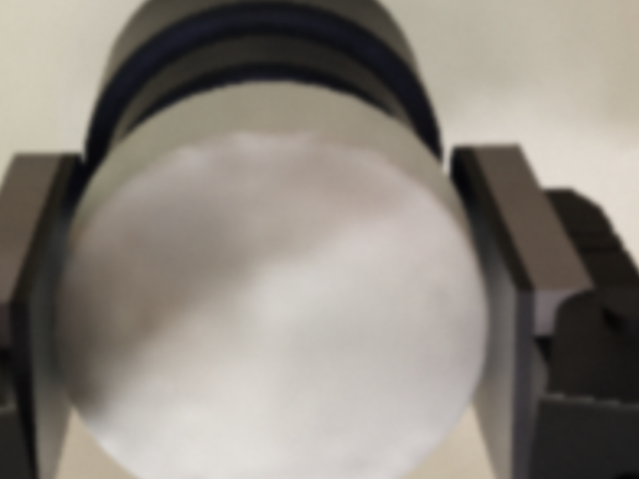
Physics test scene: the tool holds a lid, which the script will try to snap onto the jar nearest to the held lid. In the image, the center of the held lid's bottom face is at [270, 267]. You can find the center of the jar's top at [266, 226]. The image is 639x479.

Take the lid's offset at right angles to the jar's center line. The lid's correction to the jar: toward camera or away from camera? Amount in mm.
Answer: Toward camera, 1.6 mm.

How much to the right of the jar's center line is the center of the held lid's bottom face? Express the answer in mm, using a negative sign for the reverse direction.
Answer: 0.2
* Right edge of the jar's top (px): [432, 218]
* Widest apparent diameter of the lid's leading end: 405 px
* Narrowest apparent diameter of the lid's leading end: 360 px
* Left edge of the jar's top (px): [99, 234]
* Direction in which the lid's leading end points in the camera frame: [-0.03, -0.29, 0.96]
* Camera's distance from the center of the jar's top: 15.3 cm
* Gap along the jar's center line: 5.6 mm
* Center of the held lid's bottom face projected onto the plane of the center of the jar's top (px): [269, 240]
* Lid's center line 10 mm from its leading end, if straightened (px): [272, 320]
